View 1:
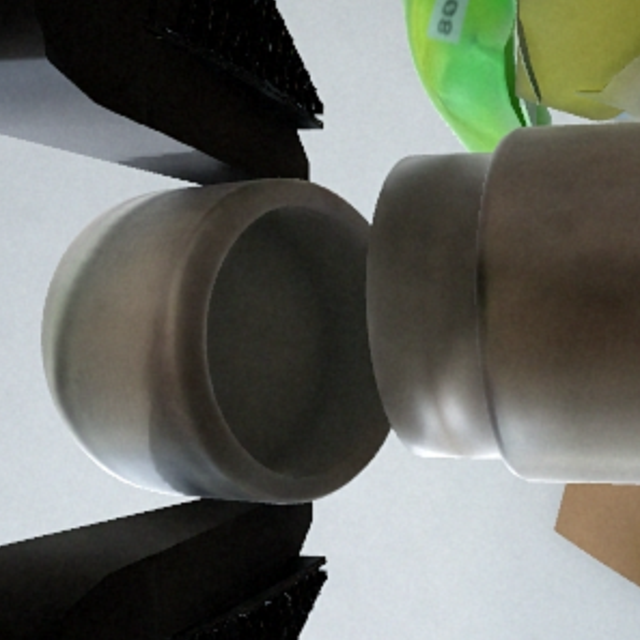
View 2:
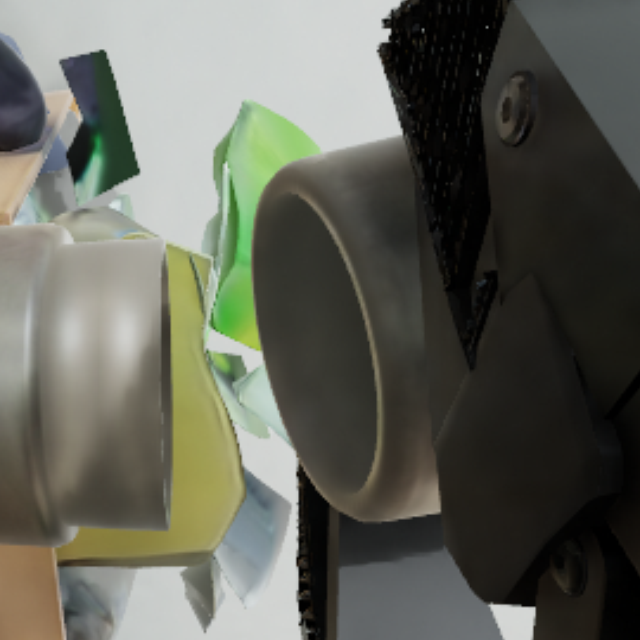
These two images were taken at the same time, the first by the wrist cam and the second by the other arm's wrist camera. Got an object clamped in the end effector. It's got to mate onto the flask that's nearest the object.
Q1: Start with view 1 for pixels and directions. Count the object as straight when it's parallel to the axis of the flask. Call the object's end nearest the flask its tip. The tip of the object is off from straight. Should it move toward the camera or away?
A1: away

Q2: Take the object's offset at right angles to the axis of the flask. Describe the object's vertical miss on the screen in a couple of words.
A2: Too far down

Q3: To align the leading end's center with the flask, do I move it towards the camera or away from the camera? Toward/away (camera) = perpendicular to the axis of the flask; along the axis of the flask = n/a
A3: Towards

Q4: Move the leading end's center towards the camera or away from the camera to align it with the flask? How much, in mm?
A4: Towards, 4.1 mm
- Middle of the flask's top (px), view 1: (426, 308)
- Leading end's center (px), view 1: (318, 342)
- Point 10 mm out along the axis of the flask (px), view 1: (373, 309)
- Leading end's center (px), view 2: (305, 344)
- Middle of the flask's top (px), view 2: (167, 386)
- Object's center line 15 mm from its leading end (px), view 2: (396, 326)
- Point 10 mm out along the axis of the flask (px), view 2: (224, 386)
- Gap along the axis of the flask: 23.3 mm
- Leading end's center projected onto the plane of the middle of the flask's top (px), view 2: (166, 348)
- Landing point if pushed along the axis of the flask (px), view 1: (434, 341)

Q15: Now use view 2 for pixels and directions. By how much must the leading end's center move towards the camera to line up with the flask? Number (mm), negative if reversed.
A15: -1.9

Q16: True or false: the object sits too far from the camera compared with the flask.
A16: False
